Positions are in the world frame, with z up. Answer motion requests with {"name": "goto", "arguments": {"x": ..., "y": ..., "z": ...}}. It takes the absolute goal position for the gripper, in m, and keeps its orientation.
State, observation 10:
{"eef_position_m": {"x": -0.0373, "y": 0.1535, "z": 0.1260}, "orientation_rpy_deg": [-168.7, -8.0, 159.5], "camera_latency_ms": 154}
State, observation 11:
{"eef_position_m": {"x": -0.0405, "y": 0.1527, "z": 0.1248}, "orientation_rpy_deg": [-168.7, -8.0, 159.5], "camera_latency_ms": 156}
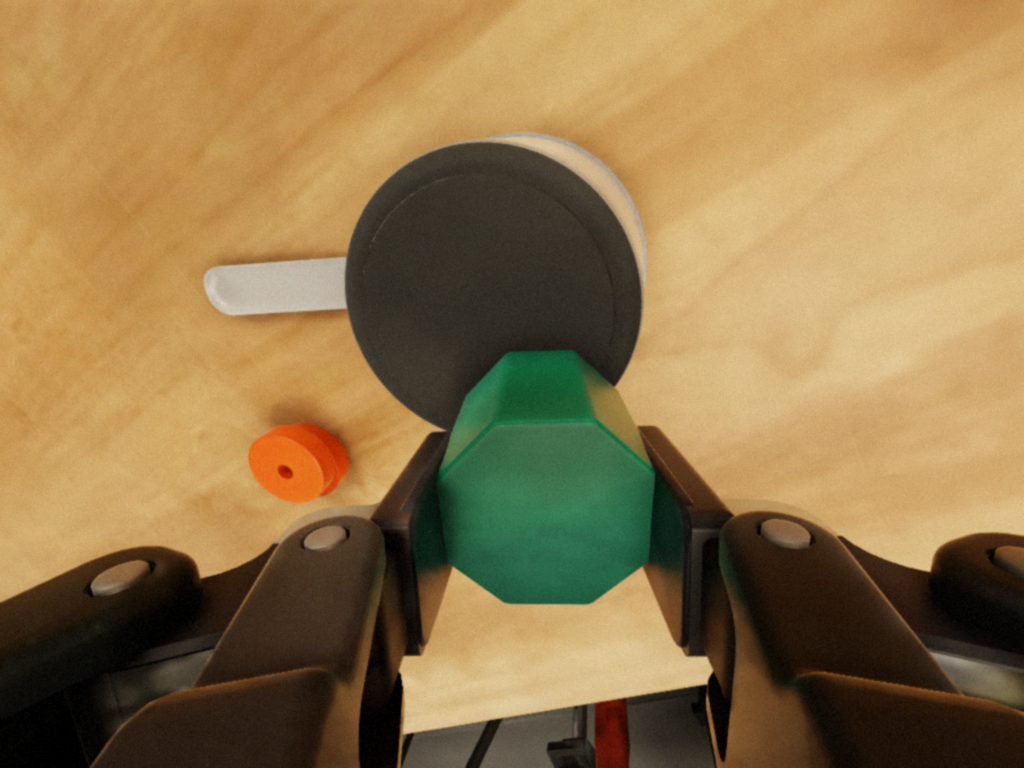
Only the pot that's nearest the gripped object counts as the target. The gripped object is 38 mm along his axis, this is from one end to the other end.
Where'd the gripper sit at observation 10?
{"x": -0.0373, "y": 0.1535, "z": 0.1260}

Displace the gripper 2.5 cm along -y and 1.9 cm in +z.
{"name": "goto", "arguments": {"x": -0.0405, "y": 0.1277, "z": 0.1438}}
